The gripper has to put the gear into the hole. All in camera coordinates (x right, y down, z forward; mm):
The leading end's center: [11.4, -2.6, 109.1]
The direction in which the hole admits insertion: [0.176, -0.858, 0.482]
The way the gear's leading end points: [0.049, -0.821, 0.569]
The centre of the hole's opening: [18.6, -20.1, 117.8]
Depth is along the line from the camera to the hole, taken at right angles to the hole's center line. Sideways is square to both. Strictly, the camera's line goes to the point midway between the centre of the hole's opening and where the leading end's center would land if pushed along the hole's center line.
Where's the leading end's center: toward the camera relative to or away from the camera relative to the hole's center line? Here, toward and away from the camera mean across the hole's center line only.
away

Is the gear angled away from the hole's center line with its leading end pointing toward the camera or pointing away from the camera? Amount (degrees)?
away, 5 degrees

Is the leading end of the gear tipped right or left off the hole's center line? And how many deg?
left, 7 degrees

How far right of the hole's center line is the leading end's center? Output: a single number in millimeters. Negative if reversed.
-3.7
